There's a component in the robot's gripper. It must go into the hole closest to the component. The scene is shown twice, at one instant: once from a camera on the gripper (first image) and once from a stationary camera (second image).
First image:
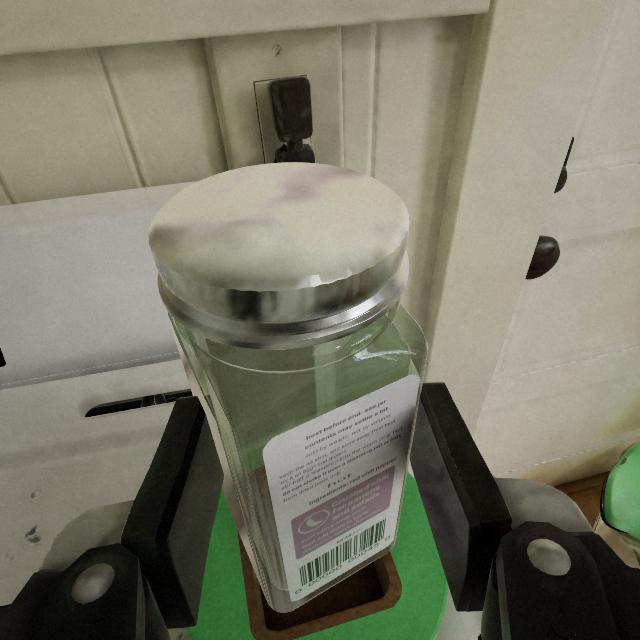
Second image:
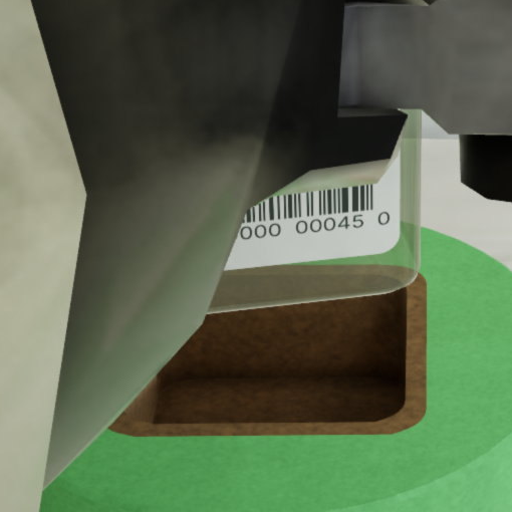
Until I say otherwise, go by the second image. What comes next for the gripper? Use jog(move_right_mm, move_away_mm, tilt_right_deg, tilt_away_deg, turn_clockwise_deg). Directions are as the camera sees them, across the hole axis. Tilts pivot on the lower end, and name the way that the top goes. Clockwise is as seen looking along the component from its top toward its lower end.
jog(0.4, -0.2, -1, -1, 14)
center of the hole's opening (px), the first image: (313, 545)
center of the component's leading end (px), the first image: (309, 521)
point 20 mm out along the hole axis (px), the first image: (309, 518)
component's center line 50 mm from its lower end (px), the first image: (299, 422)
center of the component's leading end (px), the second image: (263, 245)
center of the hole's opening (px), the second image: (271, 344)
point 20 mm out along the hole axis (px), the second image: (264, 232)
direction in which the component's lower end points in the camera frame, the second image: [-0.02, 0.87, 0.50]
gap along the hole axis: 0.0177 m
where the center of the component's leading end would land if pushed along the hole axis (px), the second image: (269, 344)
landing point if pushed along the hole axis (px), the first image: (312, 545)
